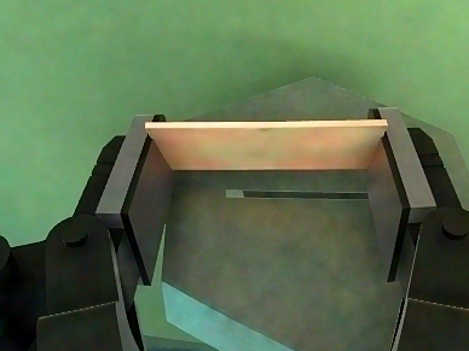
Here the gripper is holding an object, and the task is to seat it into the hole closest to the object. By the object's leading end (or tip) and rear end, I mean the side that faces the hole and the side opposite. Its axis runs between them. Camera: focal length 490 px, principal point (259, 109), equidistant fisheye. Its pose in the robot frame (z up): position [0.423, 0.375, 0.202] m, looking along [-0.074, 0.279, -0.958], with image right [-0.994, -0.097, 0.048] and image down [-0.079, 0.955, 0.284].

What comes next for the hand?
Swing the object's rear end 5 deg right and 23 deg away from the camera, pivoting on its leading end. Roll it 4 deg counterclockwise, as seen from its rear end. Shift the object 19.8 mm right and 7.0 mm away from the camera. Then guide it straight in.
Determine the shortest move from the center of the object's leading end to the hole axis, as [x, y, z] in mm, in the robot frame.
[-21.0, -0.7, -1.3]
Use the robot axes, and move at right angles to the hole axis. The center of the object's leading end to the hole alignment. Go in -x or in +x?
-x
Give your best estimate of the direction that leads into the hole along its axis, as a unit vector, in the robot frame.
[0.00, 0.90, -0.44]
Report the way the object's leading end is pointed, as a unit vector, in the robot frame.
[-0.18, 0.67, -0.71]
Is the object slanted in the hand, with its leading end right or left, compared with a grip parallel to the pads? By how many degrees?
right, 2 deg
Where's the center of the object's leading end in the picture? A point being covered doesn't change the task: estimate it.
(267, 168)
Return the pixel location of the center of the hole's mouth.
(337, 195)
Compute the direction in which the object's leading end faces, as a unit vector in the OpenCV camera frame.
[0.08, 0.46, 0.89]
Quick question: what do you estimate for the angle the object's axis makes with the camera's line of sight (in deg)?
21 deg
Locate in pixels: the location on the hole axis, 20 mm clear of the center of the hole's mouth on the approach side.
(354, 147)
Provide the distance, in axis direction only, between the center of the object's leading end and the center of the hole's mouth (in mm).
11.7 mm
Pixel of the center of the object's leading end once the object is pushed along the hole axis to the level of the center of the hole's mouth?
(262, 195)
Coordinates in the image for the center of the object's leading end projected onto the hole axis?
(347, 168)
